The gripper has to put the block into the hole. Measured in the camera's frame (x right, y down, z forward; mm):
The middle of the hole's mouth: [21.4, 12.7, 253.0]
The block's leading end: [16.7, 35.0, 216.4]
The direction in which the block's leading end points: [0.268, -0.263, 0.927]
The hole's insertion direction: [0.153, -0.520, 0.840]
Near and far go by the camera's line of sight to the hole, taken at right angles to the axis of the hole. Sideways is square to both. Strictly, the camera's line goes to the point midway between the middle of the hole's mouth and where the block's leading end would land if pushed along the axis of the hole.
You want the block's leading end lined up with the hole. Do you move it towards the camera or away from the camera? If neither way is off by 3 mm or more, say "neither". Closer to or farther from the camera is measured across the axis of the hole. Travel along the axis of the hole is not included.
neither
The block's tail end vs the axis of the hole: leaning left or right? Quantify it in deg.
8° left
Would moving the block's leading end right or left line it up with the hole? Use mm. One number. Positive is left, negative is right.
1.9
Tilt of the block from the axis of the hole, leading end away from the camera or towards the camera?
away
